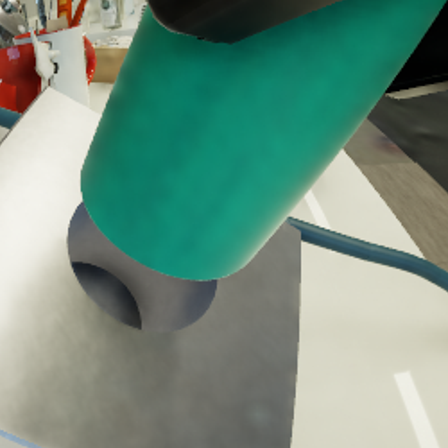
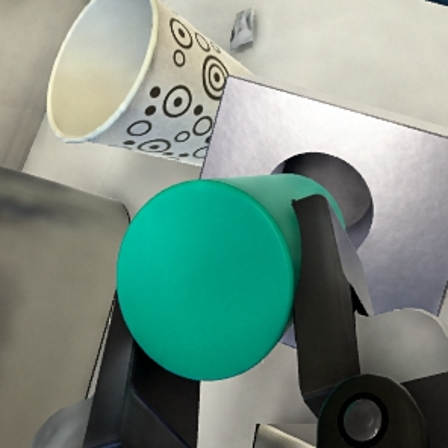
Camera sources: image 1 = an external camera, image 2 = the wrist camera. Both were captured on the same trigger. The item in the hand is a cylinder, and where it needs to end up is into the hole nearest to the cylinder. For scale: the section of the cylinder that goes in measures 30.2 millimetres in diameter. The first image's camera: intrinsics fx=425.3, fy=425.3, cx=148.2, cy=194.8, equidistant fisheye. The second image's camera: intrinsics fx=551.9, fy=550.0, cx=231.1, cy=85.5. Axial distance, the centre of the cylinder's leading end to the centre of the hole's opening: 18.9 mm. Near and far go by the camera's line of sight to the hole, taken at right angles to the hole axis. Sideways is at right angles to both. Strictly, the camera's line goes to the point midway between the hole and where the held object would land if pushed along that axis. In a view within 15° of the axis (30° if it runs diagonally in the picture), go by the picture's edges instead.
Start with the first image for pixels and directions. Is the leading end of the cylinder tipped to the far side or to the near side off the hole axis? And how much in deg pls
3.9 deg to the near side
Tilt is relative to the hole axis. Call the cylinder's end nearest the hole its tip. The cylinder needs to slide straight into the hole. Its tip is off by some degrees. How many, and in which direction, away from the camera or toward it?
3.9 degrees, toward the camera.
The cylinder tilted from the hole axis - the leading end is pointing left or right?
Right
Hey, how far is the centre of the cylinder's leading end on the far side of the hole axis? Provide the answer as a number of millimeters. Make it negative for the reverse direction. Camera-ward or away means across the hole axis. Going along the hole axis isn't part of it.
-5
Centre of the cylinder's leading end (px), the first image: [172, 201]
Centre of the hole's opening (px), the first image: [147, 252]
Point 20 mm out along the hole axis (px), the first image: [203, 194]
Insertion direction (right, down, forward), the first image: [-0.44, 0.56, 0.70]
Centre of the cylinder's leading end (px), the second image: [287, 232]
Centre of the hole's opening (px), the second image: [315, 208]
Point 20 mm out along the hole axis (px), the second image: [307, 225]
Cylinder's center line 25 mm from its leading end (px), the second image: [260, 245]
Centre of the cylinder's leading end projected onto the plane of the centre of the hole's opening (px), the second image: [297, 215]
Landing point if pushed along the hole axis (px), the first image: [123, 257]
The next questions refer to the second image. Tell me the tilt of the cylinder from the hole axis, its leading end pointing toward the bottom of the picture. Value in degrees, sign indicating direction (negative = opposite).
8.2
